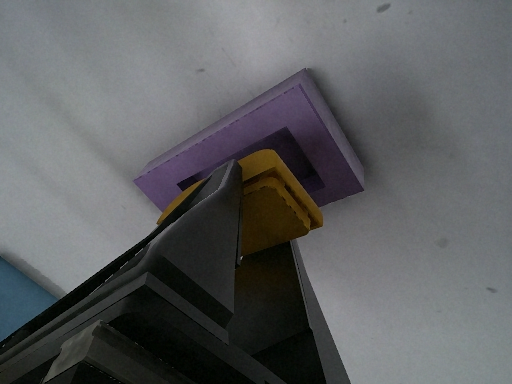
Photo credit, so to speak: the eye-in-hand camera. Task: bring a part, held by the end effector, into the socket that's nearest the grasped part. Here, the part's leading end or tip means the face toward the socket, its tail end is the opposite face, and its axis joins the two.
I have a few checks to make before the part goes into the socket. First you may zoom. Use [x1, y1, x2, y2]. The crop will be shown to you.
[80, 10, 380, 310]
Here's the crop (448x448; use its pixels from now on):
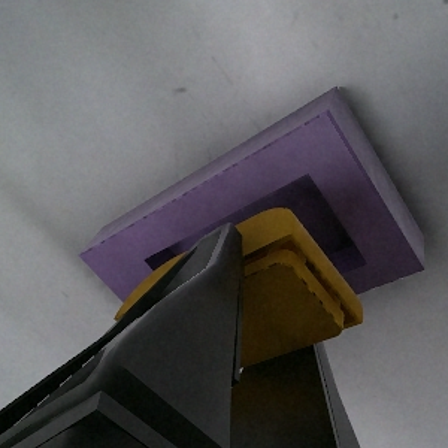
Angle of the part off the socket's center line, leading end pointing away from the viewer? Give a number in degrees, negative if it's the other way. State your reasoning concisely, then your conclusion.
Leading end at [245, 275]
10 mm back along its center line: [237, 298]
If it were straight, that would be at [236, 296]
The difference has a component of 1.4 px away from the viewer
At about 2.6 px/mm, that's 1.4 / 2.6 = 0.5 mm
Its tail end leans asin(0.5 / 10) = 3° that way, so its leading end points toward the viewer
Answer: -3
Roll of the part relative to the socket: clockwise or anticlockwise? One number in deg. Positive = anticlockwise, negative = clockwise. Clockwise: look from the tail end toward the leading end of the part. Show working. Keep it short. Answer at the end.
Across its leading end, its midline runs from [211, 237] to [276, 310]
Matched to the socket, that would run from [212, 237] to [275, 310]
So it's rolled about 1° anticlockwise
Answer: +1
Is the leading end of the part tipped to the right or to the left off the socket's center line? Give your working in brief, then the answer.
Leading end at [245, 275]
10 mm back along its center line: [237, 298]
If it were straight, that would be at [236, 296]
The difference has a component of 1.3 px to the right
At about 3.53 px/mm, that's 1.3 / 3.53 = 0.4 mm
Its tail end leans asin(0.4 / 10) = 2° that way, so its leading end points to the left
Answer: Left
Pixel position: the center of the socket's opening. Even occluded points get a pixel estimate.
[249, 261]
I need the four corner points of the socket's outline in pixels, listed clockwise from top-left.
[143, 259], [308, 173], [367, 263], [204, 328]
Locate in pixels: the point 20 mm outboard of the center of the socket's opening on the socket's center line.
[232, 302]
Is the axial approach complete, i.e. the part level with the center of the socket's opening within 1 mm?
No
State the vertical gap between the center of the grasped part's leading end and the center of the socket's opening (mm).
8.7 mm
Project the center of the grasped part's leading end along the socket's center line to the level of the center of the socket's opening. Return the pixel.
[252, 258]
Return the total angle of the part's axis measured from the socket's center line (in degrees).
4°
